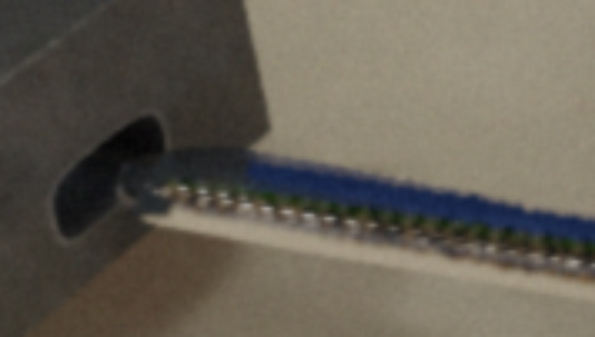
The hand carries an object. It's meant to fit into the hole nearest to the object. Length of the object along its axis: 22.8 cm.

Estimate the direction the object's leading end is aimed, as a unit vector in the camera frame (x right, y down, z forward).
[-0.78, -0.16, 0.60]

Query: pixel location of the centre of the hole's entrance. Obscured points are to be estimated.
(110, 173)

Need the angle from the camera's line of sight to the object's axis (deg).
59.7

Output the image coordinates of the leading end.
(135, 172)

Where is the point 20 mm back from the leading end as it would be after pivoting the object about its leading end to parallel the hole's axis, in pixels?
(297, 183)

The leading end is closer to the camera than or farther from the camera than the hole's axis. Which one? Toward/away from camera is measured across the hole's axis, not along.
farther

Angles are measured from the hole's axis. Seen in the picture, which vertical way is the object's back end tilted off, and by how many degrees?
Down, 6.0°

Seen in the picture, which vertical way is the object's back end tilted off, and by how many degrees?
Down, 6.0°

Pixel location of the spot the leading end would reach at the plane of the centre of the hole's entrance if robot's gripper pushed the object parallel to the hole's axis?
(132, 172)

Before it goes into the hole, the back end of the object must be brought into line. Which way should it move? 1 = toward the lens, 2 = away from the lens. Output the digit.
1

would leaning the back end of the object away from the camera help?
no

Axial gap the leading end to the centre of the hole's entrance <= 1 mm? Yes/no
yes
